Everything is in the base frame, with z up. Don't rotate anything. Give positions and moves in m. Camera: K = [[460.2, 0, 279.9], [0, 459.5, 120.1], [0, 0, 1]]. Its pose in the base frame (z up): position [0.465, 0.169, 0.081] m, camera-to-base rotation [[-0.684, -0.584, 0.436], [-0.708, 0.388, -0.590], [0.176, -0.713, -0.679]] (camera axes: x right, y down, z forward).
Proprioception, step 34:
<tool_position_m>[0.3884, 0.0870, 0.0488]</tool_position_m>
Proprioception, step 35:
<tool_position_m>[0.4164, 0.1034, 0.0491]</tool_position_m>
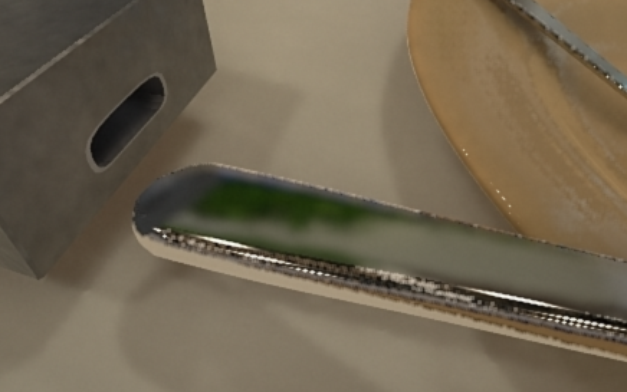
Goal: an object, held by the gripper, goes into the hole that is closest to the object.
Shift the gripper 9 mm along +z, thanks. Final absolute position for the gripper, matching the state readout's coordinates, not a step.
[0.4164, 0.1034, 0.0581]

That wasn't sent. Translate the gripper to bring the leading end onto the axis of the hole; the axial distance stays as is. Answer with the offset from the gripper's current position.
[0.0060, -0.0082, 0.0063]

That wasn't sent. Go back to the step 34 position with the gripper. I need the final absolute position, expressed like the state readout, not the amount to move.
[0.3884, 0.0870, 0.0488]
